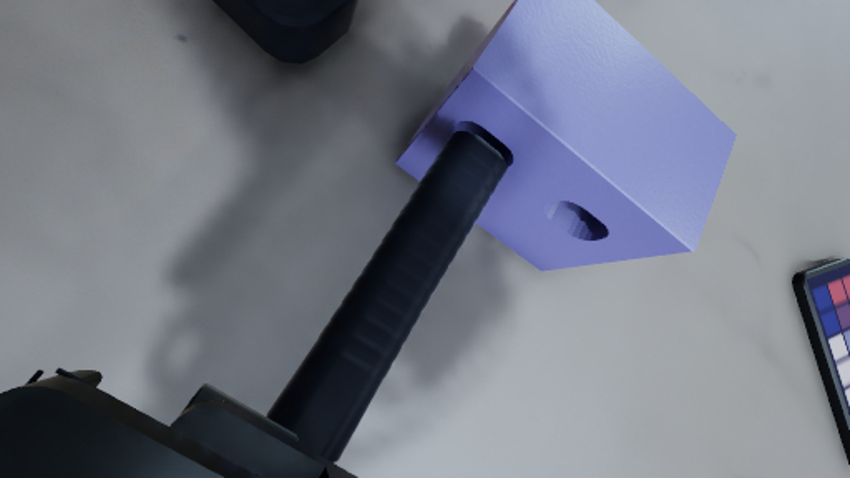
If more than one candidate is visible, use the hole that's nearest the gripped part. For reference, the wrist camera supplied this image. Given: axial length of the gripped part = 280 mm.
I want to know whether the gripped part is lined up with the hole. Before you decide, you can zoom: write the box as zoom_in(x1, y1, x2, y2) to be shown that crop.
zoom_in(250, 10, 570, 330)
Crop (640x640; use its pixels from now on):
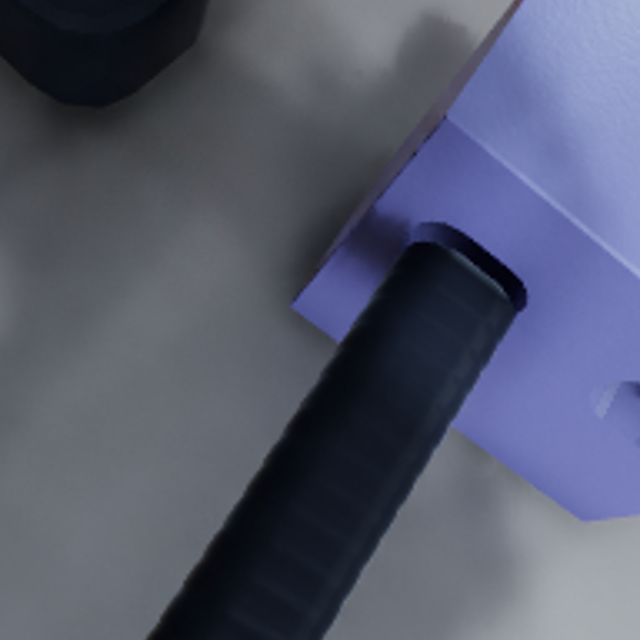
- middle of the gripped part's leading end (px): (457, 284)
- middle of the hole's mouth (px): (462, 274)
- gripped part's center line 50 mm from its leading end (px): (345, 465)
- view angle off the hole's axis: 57 degrees
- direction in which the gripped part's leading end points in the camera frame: [0.50, -0.80, 0.33]
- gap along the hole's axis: 0.6 mm
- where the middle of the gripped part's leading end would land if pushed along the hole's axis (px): (458, 282)
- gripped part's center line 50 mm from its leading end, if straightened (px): (344, 466)

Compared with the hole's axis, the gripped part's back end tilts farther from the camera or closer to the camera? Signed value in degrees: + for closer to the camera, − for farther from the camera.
1

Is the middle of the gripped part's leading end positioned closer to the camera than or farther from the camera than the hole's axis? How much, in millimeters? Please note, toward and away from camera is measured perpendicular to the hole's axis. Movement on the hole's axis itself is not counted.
farther, 3.5 mm

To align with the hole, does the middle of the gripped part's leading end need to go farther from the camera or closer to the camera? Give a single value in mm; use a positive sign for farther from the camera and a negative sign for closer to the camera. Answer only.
-3.5
